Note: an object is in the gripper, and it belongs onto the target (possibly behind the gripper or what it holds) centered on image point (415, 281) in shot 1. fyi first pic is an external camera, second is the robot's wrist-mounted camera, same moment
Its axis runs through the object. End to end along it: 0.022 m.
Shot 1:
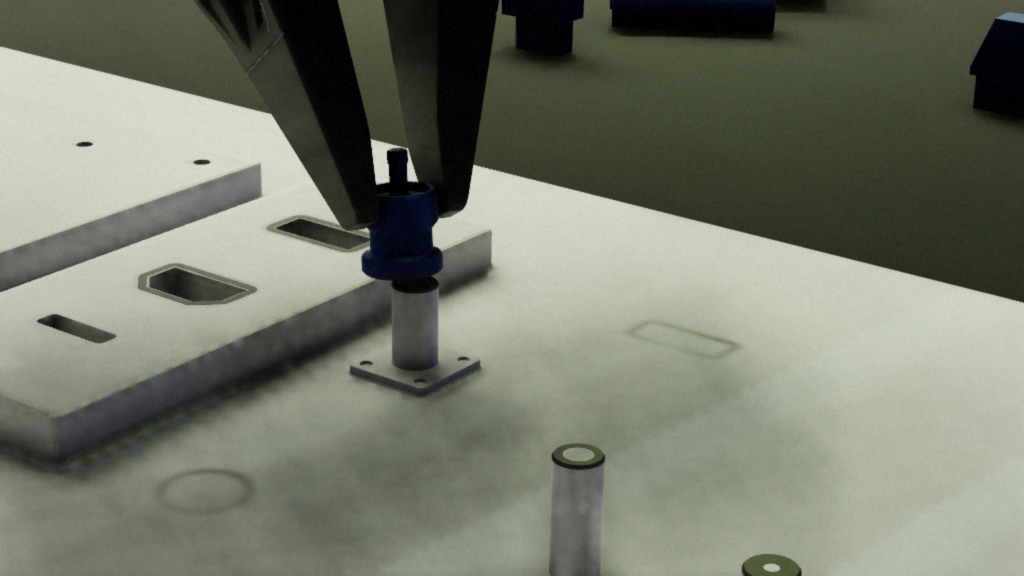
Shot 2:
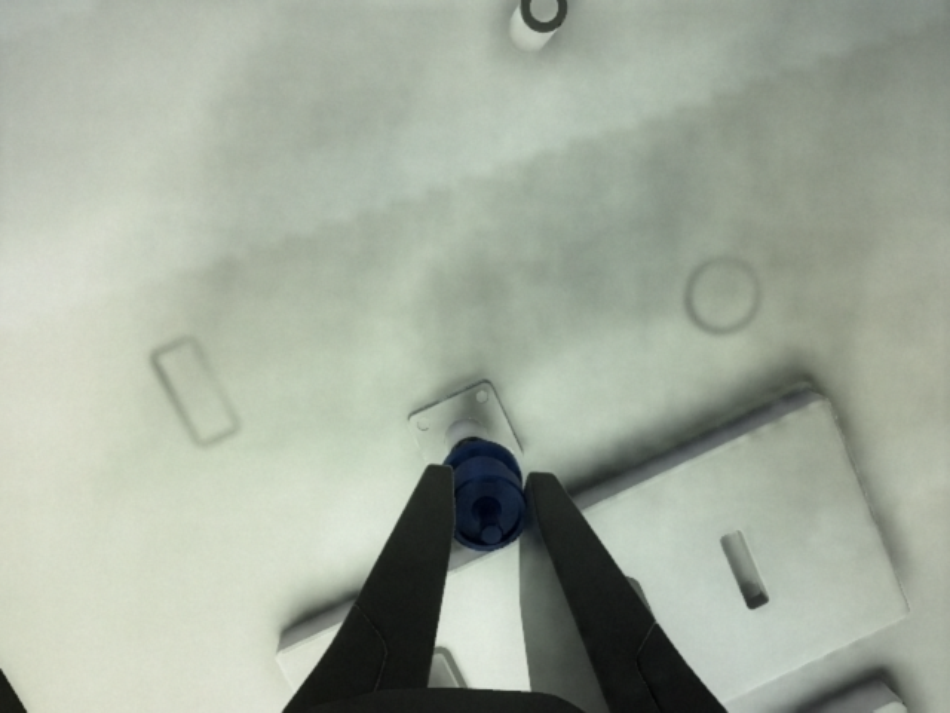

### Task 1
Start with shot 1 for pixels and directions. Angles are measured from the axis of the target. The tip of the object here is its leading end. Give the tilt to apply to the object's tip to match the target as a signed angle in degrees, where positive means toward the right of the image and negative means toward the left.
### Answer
-2°
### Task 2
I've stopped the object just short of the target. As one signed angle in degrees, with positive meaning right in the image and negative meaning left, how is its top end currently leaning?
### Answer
-2°
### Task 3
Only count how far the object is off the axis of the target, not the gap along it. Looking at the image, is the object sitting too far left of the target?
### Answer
Yes
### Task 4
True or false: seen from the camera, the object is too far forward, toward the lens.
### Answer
False
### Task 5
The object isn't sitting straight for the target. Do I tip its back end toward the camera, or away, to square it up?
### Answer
Toward
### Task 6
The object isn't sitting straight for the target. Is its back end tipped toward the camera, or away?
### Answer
Away
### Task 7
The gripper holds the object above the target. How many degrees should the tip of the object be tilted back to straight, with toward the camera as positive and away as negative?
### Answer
-6°
